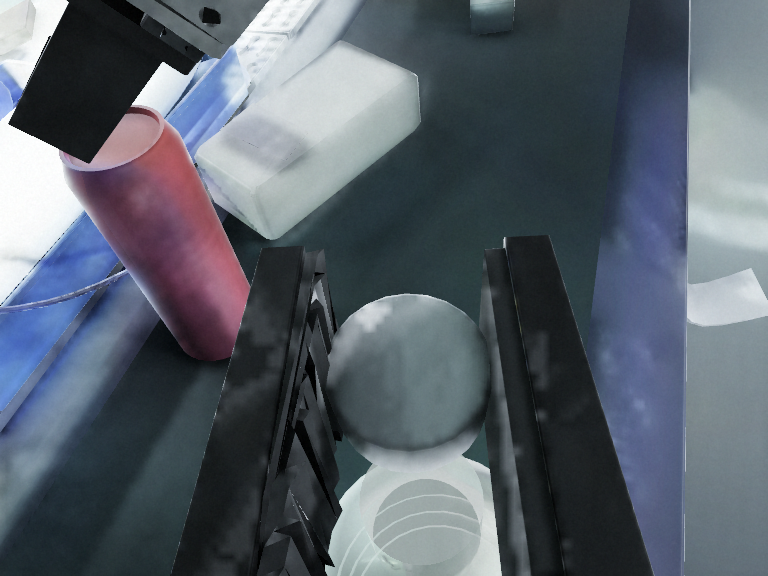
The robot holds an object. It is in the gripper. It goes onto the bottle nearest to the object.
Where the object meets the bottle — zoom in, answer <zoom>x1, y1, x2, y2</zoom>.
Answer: <zoom>250, 146, 680, 576</zoom>
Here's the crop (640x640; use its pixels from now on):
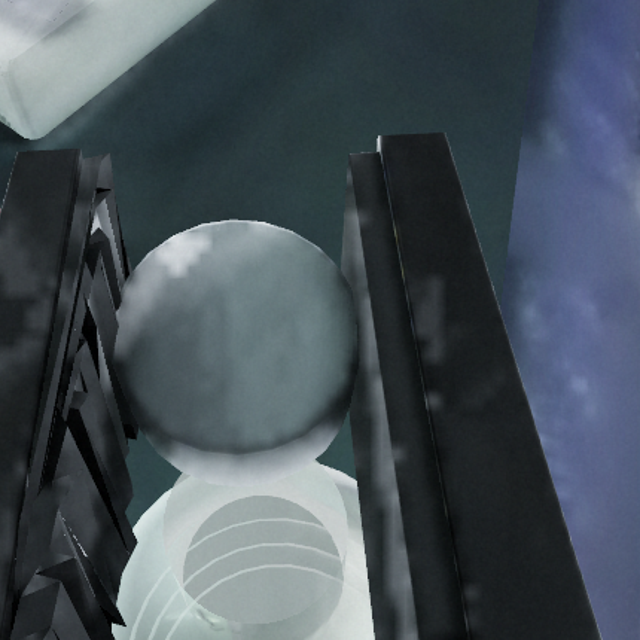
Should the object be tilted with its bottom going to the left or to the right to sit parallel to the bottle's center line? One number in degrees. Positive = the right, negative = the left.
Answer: 1
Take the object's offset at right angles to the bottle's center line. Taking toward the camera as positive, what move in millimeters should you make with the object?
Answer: 11 mm
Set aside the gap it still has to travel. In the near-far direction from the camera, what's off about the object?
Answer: It's too far from the camera.
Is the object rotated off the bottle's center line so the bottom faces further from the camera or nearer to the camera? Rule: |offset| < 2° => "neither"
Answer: further
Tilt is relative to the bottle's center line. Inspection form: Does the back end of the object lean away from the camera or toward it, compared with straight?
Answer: The back end leans 7° toward the camera.
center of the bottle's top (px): [254, 524]
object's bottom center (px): [239, 375]
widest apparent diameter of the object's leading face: 224 px
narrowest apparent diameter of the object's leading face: 214 px
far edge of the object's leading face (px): [224, 275]
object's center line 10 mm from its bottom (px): [235, 340]
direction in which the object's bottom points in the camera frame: [0.08, 0.51, 0.86]
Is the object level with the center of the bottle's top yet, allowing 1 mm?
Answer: no
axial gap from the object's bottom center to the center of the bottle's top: 17 mm
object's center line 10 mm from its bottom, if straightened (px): [233, 329]
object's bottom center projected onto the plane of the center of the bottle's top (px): [248, 436]
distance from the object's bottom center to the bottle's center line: 11 mm
